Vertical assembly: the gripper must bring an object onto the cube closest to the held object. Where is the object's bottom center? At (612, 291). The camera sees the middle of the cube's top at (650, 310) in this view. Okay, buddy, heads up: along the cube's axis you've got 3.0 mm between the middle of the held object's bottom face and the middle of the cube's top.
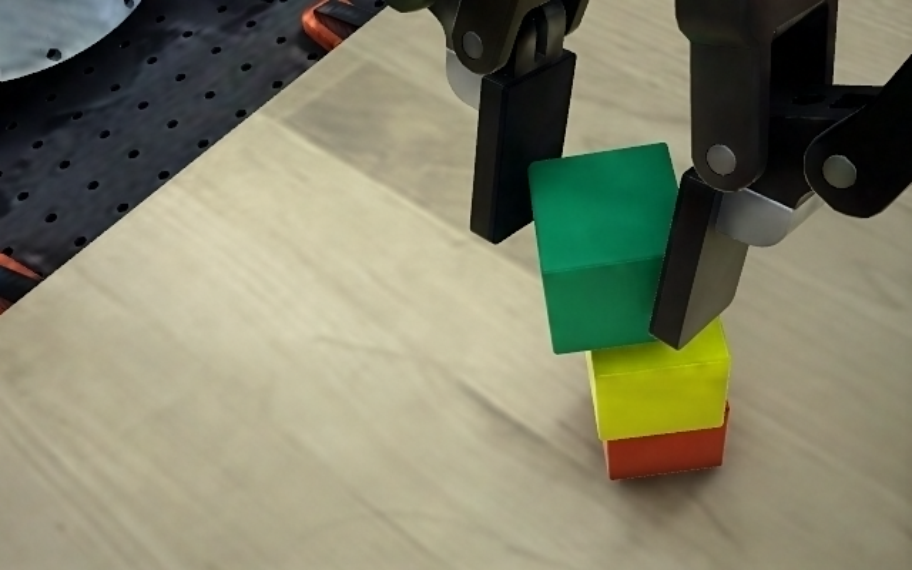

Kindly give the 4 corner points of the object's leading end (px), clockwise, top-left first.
(539, 249), (666, 231), (691, 338), (553, 356)
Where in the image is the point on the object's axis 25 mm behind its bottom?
(607, 217)
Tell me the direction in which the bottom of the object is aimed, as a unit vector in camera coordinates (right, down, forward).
[0.16, 0.59, 0.79]
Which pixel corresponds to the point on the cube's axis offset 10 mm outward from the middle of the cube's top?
(650, 283)
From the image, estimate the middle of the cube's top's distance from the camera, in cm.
22.4 cm
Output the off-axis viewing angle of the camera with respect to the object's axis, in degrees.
36°
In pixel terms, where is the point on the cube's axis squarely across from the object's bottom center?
(650, 302)
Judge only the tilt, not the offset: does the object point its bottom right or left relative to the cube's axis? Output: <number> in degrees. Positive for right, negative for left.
1
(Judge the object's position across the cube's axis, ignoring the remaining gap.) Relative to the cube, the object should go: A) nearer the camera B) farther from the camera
A
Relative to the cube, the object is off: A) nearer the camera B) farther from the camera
B
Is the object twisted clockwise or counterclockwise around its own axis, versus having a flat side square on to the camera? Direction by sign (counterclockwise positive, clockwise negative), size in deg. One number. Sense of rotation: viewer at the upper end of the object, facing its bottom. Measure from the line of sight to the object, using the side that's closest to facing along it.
5
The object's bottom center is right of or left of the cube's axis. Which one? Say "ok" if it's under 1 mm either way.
left
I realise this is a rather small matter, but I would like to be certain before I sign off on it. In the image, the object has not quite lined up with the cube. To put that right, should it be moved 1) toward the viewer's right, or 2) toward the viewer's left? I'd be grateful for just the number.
1
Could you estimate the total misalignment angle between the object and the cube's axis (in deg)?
1°
